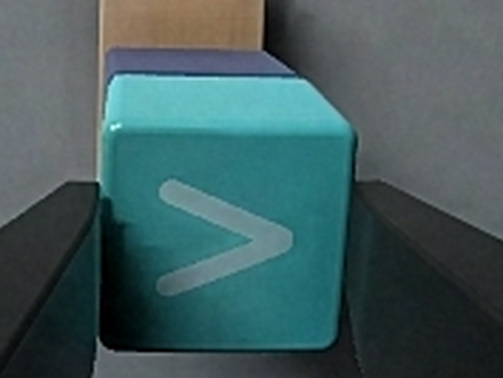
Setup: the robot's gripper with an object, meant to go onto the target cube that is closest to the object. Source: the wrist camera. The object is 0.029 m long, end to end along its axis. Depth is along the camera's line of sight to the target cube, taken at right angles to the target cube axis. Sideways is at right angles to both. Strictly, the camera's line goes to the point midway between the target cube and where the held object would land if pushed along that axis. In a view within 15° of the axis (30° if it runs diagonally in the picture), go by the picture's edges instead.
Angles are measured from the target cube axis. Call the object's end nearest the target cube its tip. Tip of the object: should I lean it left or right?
Left.
